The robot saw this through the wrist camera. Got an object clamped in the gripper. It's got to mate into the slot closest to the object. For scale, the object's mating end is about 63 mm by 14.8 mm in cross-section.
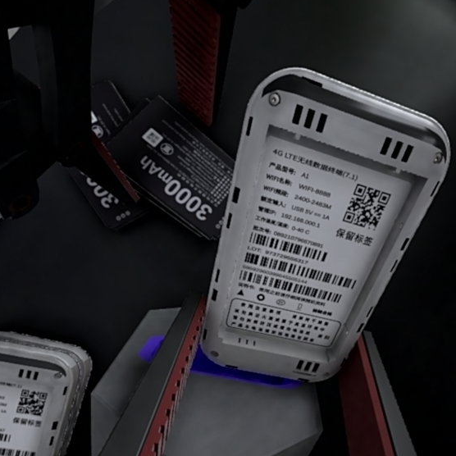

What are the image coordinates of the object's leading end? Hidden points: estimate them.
[266, 367]
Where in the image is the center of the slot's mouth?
[226, 362]
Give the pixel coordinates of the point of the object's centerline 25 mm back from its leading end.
[282, 325]
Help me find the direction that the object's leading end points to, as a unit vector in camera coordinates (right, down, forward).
[-0.29, 0.86, 0.43]
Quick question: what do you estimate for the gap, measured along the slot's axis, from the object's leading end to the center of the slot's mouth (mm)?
4
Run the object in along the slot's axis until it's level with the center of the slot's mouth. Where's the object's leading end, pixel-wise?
[264, 373]
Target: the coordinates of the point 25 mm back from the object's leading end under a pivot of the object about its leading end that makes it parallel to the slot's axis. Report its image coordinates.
[282, 325]
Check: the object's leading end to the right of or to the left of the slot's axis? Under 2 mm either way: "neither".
Right
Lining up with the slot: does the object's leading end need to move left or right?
Left
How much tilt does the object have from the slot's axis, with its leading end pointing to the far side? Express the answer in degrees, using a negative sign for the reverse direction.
0.4
